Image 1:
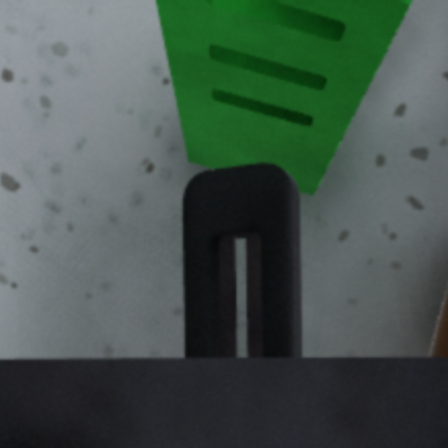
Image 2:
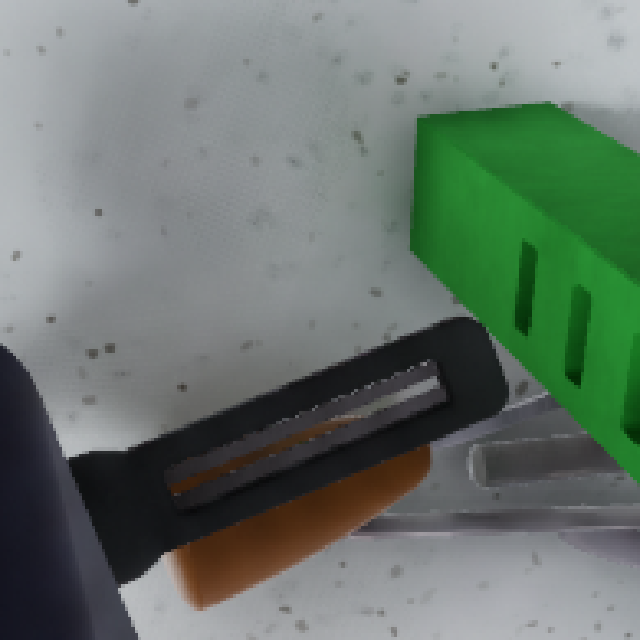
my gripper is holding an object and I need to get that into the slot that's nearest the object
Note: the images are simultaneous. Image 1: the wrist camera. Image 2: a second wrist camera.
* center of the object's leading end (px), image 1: (240, 169)
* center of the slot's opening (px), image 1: (267, 68)
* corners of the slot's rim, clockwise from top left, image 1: (208, 42), (328, 77), (323, 91), (209, 59)
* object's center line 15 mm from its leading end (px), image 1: (242, 279)
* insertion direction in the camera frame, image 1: [0.24, -0.97, -0.04]
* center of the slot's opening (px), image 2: (577, 335)
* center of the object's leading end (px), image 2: (494, 357)
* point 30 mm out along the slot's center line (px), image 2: (393, 360)
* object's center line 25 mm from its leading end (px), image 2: (343, 419)
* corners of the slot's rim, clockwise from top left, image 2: (573, 279), (592, 294), (580, 390), (562, 373)
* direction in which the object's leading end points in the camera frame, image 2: [0.93, -0.37, 0.08]
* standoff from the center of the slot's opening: 15.4 mm
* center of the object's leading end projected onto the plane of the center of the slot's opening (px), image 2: (589, 344)
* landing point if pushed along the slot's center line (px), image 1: (267, 57)
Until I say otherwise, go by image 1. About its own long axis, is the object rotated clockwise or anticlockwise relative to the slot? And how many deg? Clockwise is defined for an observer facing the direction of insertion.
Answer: 26 deg anticlockwise
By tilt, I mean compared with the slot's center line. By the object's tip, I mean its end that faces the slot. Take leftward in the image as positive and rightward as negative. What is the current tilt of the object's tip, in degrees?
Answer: 14°
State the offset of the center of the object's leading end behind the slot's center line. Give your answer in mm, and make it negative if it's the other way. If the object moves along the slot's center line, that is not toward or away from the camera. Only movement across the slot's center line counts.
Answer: -3.6
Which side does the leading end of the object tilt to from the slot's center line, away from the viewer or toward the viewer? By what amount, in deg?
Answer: 4 deg away
